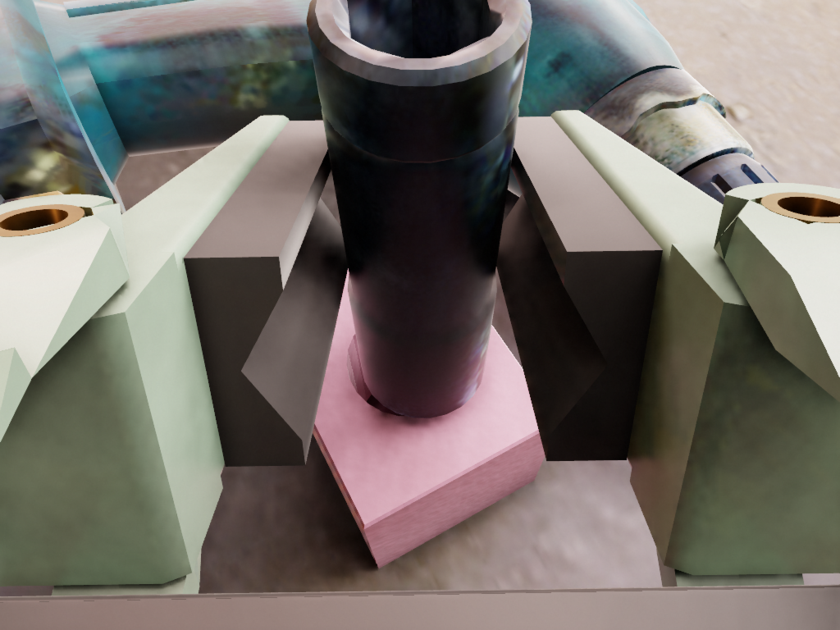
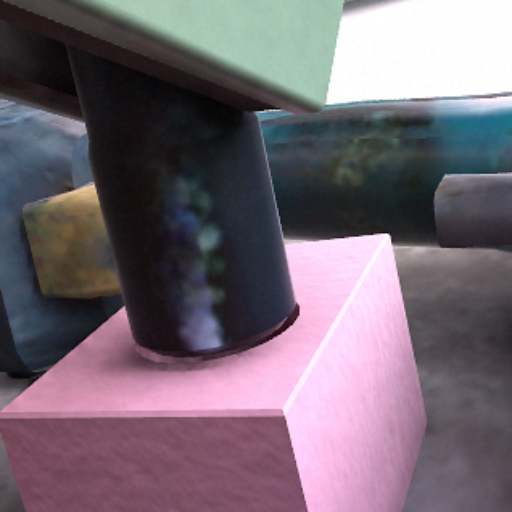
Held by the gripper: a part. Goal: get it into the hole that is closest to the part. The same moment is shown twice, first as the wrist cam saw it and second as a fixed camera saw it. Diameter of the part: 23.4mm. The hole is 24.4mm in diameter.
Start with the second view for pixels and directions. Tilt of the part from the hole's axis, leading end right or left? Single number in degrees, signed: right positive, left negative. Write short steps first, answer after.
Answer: Leading end at [215, 325]
30 mm back along its center line: [168, 118]
If it were straight, that would be at [163, 119]
The difference has a component of 5.5 px right
At about 7.46 px/mm, that's 5.5 / 7.46 = 0.7 mm
Its top leans asin(0.7 / 30) = 1° that way, so its leading end points left
Answer: -1
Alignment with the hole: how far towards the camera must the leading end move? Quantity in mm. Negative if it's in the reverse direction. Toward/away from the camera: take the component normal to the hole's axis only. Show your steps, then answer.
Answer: The second view: leading end at [215, 325], hole at [217, 324]
The first view: leading end at [423, 364], hole at [409, 357]
Let g be the gap along the axis, d the offset away from the second view's camera, and s the offset to the right in the second view
s ≈ -0.2 mm
In the second view it looks -0.1 mm out along the axis: 0.94 g + 0.35 d = -0.1
In the first view it looks 2.6 mm across the axis (right is positive): -0.79 d + 0.62 s = 2.6
Solving: g = 1.2 mm, d = -3.4 mm
Answer: -3.4
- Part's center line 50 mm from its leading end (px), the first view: [421, 182]
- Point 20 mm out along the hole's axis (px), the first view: [405, 304]
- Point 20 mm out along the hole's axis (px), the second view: [184, 194]
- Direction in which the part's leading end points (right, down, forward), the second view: [0.22, 0.96, 0.19]
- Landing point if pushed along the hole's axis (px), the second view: [217, 333]
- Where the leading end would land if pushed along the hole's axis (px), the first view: [423, 367]
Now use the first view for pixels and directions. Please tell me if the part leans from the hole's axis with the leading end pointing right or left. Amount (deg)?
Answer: Left, 1°
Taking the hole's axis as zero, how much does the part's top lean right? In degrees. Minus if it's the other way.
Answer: 1
